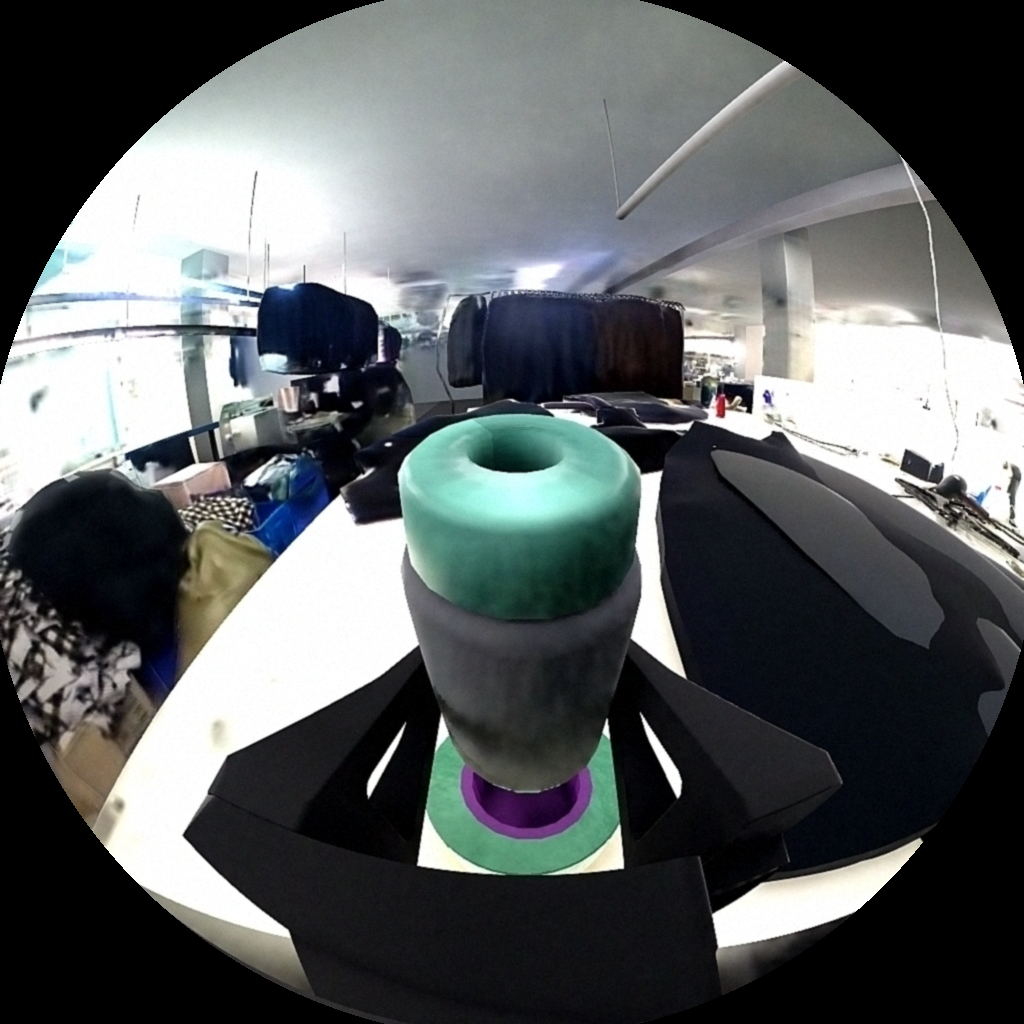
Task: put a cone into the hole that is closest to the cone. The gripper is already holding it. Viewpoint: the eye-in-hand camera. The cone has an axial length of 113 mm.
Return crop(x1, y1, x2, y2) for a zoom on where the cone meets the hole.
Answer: crop(280, 300, 910, 930)
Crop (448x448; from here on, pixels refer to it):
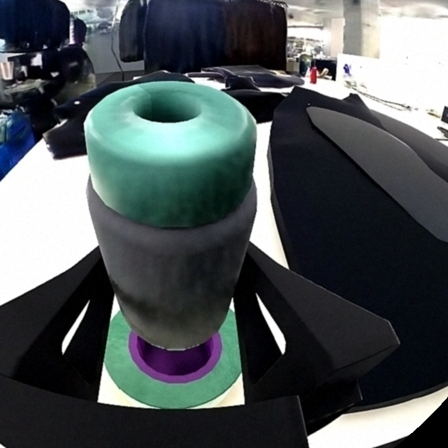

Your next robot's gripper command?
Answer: Tilt the cone's tail end 11 degrees away from the camera, pivoting on its leading end. Move the cone 5 mm away from the camera. Then push it straight in.

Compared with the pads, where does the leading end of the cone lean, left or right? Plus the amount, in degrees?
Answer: 1 degree right
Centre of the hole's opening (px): [174, 342]
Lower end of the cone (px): [173, 308]
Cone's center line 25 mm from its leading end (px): [173, 288]
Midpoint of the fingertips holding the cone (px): [173, 246]
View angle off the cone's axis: 21 degrees
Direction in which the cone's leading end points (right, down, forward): [0.03, 0.83, 0.55]
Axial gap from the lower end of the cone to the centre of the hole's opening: 57 mm
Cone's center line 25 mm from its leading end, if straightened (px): [173, 280]
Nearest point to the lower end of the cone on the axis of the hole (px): [173, 300]
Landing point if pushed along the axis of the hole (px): [175, 348]
